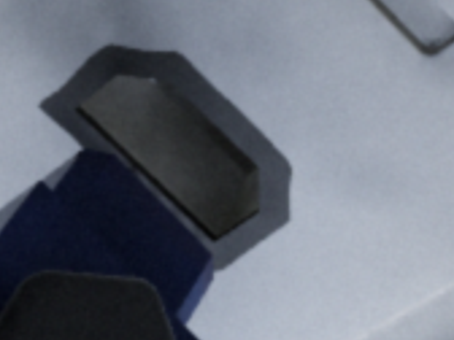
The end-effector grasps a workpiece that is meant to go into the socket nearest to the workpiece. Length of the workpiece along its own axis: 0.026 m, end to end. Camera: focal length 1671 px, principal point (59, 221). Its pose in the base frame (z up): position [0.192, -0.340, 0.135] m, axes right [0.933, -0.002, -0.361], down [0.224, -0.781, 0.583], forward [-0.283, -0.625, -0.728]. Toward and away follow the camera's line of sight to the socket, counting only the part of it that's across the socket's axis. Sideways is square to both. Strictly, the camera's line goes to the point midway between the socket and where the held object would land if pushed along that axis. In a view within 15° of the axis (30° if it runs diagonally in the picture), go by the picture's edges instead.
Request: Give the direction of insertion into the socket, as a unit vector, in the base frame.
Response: [0.00, 0.00, -1.00]
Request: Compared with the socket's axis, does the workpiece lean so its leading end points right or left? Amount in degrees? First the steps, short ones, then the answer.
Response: Leading end at (136, 223)
10 mm back along its center line: (88, 293)
If it were straight, that would be at (97, 292)
The difference has a component of 7.3 px left
At about 11.91 px/mm, that's 7.3 / 11.91 = 0.6 mm
Its rear end leans asin(0.6 / 10) = 3° that way, so its leading end points right
=> 3 deg right
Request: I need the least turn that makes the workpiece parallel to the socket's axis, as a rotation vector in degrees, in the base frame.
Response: [-2, 5, 0]
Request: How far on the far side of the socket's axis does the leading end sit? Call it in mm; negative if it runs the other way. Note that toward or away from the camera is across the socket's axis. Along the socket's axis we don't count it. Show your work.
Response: Leading end at (136, 223), socket at (176, 151)
Gap along the axis ≈ 9.6 mm
Pushed straight in, it lands at (170, 162)
Its miss has a component of 12.9 px farther from the camera
Scale that way ≈ 8.4 px/mm
Offset = 12.9 / 8.4 = 1.5 mm
=> 1.5
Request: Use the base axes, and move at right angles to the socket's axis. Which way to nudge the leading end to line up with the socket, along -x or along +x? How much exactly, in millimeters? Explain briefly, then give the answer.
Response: Move right ≈ 0.0 mm, along [0.93, -0.36, 0.00]
Move farther from the camera ≈ -1.5 mm, along [-0.36, -0.93, 0.00]
x: 0.0 × 0.93 + -1.5 × -0.36 = 0.5 mm
=> 0.5 mm +x
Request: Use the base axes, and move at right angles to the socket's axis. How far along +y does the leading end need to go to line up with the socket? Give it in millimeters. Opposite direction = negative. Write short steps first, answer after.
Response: Move right ≈ 0.0 mm, along [0.93, -0.36, 0.00]
Move farther from the camera ≈ -1.5 mm, along [-0.36, -0.93, 0.00]
y: 0.0 × -0.36 + -1.5 × -0.93 = 1.4 mm
=> 1.4
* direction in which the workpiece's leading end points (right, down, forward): [0.43, -0.59, 0.68]
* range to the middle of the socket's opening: 15.4 cm
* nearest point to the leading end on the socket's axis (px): (142, 211)
